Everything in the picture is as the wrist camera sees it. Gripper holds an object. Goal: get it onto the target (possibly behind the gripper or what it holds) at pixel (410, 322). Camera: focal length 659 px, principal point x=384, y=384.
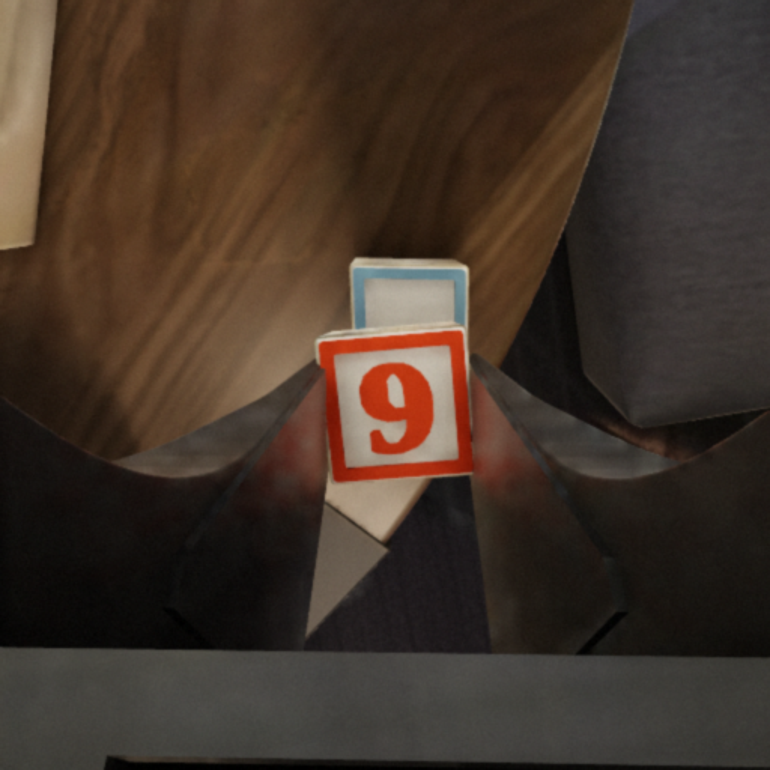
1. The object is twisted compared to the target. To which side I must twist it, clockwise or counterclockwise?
Clockwise

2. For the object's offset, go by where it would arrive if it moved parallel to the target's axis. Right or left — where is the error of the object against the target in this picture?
Left

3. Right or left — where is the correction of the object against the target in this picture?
Right

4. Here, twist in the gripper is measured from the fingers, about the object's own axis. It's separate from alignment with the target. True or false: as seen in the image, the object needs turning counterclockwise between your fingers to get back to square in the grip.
False

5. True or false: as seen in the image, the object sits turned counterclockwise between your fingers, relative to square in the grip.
True

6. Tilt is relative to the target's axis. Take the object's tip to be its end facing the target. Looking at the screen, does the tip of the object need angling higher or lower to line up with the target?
Higher

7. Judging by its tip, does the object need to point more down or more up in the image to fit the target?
up

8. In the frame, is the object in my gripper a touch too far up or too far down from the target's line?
down

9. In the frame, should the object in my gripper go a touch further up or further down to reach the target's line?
up
